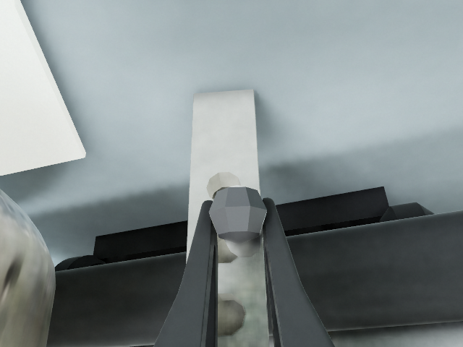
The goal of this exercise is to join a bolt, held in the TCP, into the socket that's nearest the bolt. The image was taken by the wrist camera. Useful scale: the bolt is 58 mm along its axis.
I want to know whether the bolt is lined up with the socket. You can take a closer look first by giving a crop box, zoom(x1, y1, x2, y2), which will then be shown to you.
zoom(180, 160, 310, 290)
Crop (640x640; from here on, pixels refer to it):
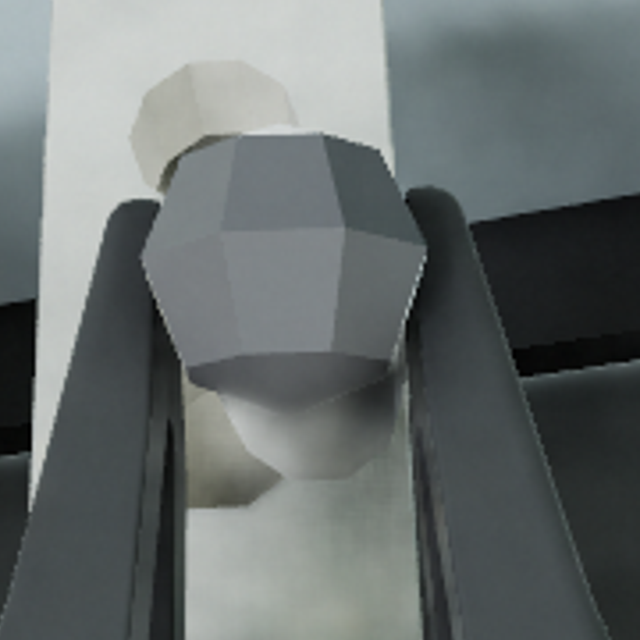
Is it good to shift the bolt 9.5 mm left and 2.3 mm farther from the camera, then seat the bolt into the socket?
No. Tilt the bolt's back end 9 deg farther from the camera, pivoting on its leading end. Then make that move, and push it straight in.
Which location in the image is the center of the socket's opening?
(216, 418)
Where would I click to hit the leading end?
(316, 395)
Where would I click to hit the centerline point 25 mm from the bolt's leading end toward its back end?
(304, 340)
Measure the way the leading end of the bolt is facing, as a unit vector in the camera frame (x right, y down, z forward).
[0.07, 0.35, 0.94]
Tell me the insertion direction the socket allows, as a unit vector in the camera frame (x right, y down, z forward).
[0.09, 0.48, 0.87]
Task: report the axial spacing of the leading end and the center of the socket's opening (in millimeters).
5.9
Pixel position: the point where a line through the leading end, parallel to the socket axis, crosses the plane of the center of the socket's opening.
(319, 416)
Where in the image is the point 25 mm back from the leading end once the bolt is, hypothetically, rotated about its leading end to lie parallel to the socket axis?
(298, 294)
